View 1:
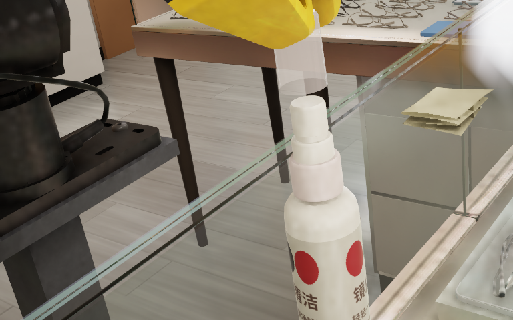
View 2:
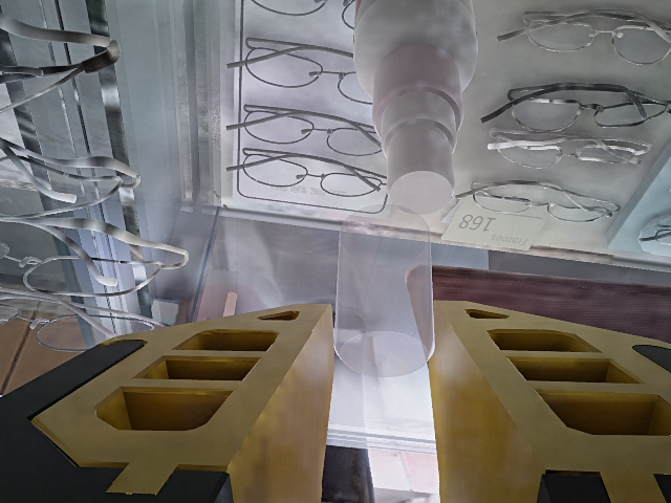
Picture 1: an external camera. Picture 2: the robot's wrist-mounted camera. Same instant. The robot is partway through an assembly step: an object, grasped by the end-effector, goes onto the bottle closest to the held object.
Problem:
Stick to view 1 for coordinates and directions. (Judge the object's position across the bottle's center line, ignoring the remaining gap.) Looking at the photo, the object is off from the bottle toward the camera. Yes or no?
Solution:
Yes
